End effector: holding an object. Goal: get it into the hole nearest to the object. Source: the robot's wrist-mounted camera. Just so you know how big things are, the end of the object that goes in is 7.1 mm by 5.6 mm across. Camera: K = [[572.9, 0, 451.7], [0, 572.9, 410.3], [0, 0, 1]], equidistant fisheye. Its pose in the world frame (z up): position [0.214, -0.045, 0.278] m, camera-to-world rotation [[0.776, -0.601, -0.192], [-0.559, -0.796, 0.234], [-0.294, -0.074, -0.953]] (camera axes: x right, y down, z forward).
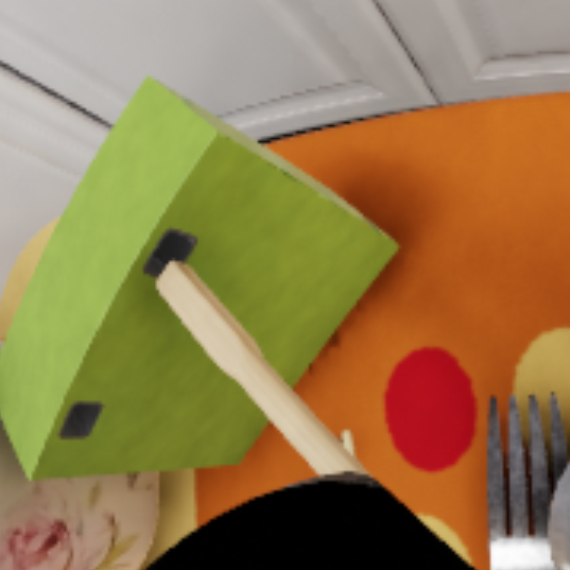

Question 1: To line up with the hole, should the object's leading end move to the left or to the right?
Right
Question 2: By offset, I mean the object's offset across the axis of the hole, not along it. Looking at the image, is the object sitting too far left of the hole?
Yes
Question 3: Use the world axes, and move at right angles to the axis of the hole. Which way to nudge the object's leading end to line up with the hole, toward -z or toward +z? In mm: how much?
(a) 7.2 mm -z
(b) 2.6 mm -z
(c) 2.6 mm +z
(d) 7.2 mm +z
b
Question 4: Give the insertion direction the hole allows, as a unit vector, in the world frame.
[-0.19, 0.98, 0.00]
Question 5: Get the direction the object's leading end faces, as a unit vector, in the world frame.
[-0.20, 0.98, 0.01]
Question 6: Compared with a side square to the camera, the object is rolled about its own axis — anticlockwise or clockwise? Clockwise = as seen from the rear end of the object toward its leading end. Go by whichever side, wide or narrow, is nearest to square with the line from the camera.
Anticlockwise
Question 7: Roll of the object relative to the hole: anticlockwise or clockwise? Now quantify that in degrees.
Can't tell exactly from this view: somewhere between 18° clockwise and 14° anticlockwise. I'd look again from closer, or from another side.
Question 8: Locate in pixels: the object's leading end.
(170, 273)
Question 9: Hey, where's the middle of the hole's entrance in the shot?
(170, 255)
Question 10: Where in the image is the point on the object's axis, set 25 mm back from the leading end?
(232, 348)
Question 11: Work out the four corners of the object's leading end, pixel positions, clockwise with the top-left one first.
(169, 256), (188, 262), (171, 290), (152, 285)
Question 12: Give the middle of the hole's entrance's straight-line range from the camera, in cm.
12.8 cm
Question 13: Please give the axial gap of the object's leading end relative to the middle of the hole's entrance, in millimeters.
6.3
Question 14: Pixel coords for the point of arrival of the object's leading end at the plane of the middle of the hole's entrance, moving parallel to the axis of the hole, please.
(157, 257)
